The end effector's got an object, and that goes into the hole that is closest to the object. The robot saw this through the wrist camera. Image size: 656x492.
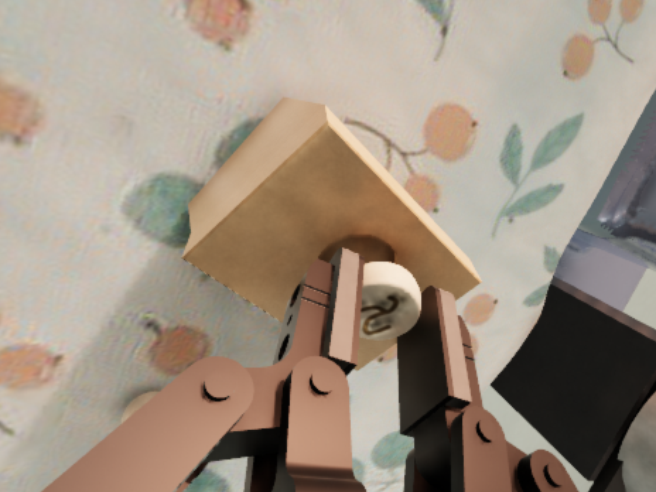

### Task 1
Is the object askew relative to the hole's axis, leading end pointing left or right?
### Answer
right
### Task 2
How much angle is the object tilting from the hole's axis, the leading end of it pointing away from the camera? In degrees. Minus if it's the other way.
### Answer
-0.8
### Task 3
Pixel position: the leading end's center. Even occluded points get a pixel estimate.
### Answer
(379, 290)
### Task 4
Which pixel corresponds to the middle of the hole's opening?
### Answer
(357, 269)
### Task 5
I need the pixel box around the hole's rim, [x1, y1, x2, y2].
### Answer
[315, 234, 398, 301]
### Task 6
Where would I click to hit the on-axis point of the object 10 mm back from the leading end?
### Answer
(380, 313)
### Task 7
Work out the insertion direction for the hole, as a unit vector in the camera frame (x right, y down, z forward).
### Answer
[-0.17, -0.57, 0.81]
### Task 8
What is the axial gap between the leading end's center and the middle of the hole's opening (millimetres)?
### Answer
12.3 mm
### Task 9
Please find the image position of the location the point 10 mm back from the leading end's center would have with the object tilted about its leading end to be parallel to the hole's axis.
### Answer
(384, 312)
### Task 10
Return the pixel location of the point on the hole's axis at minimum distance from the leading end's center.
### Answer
(361, 293)
